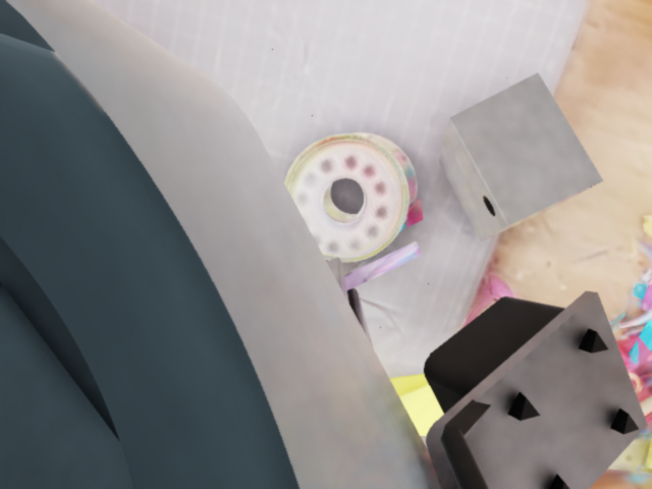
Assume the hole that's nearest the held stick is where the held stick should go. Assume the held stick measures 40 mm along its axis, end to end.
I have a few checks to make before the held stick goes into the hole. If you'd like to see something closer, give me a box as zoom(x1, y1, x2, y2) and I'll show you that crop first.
zoom(340, 110, 540, 310)
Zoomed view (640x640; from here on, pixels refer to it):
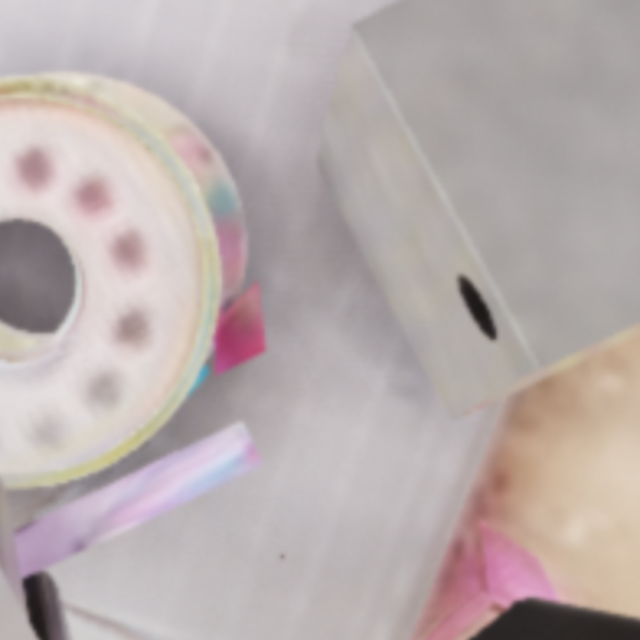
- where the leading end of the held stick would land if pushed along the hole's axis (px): x=481, y=334
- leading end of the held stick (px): x=253, y=442

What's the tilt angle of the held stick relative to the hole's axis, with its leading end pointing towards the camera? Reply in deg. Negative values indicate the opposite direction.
1
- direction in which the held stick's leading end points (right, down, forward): [0.89, -0.44, -0.14]
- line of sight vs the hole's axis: 76 deg

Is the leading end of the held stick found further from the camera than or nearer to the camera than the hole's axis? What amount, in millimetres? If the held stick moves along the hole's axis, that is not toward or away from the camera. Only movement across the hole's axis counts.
further, 4 mm

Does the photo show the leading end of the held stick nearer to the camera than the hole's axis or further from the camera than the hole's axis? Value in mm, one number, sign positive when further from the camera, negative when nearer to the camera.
4
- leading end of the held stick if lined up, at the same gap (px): x=244, y=419
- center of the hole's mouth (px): x=477, y=307
